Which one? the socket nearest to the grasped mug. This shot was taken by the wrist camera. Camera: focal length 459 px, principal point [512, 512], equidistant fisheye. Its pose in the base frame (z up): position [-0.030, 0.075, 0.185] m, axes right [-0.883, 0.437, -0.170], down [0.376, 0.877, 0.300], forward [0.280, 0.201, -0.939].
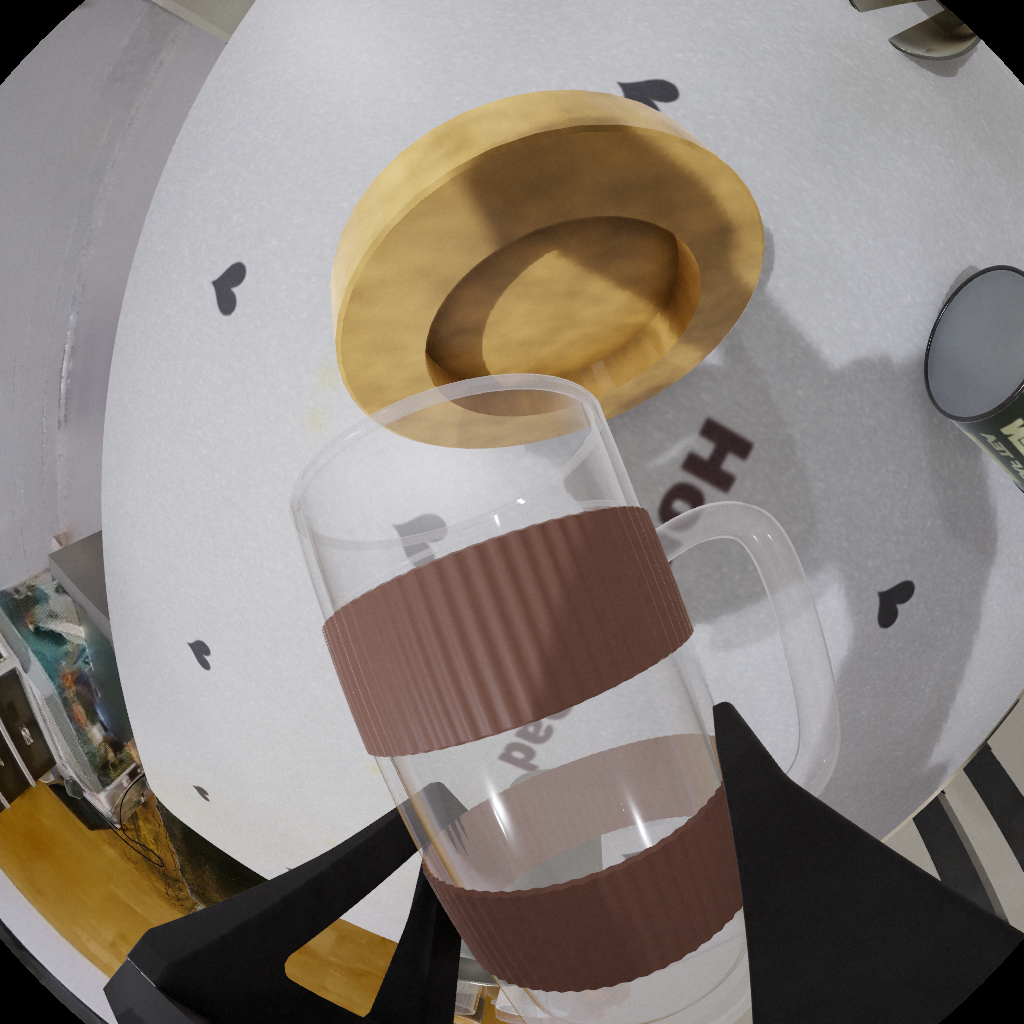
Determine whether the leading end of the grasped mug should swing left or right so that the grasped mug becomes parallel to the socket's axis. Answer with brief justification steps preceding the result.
Leading end at [450, 476]
50 mm back along its center line: [532, 695]
If it were straight, that would be at [515, 701]
The difference has a component of 15.9 px right
At about 4.93 px/mm, that's 15.9 / 4.93 = 3.2 mm
Its back end leans asin(3.2 / 50) = 4° that way, so its leading end points left
Answer: right

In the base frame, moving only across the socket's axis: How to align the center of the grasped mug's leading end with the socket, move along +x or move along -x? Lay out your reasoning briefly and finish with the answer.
Move right ≈ 37.9 mm, along [-0.98, 0.11, -0.18]
Move farther from the camera ≈ 2.0 mm, along [0.21, 0.50, -0.84]
x: 37.9 × -0.98 + 2.0 × 0.21 = -36.7 mm
Answer: -x

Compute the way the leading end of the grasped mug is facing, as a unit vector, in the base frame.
[0.06, -0.88, -0.47]

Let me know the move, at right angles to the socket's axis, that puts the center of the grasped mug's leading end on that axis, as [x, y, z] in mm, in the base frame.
[-36.7, 5.0, -8.4]

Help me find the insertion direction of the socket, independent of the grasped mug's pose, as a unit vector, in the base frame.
[0.00, -0.86, -0.51]

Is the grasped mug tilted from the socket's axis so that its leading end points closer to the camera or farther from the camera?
closer

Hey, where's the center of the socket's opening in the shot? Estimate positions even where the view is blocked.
[571, 335]

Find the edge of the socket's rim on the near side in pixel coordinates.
[556, 222]

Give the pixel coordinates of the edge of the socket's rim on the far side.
[578, 404]

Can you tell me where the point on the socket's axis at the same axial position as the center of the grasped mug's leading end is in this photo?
[612, 423]

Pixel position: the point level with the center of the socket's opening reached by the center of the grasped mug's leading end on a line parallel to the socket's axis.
[425, 382]

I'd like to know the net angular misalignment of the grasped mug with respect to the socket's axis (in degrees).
4°
